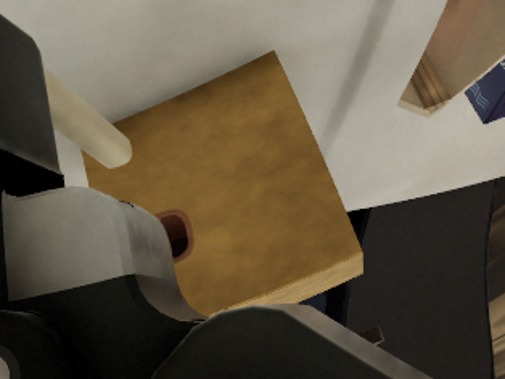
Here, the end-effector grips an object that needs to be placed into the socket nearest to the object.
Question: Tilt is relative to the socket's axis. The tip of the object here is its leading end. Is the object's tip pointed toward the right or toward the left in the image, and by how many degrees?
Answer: Toward the right, 4°
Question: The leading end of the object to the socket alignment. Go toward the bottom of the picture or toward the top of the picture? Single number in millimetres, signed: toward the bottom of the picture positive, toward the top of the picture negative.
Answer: +10.4
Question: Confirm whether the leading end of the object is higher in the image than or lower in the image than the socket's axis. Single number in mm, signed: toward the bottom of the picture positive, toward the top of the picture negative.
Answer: -10.4
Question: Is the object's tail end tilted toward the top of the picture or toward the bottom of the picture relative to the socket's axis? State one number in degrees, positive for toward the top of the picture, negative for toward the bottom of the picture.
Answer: -3
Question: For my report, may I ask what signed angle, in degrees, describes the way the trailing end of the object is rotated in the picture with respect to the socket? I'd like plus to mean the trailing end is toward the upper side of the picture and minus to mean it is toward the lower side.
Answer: -3°
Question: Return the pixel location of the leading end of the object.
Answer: (117, 152)
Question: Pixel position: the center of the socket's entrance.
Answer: (163, 238)
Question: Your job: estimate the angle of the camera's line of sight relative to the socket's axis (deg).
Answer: 21 degrees
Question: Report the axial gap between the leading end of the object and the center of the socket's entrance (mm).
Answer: 29.1 mm
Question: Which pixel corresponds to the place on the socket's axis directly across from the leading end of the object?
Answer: (123, 201)
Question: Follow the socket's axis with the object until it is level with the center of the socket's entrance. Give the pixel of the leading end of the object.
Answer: (157, 197)
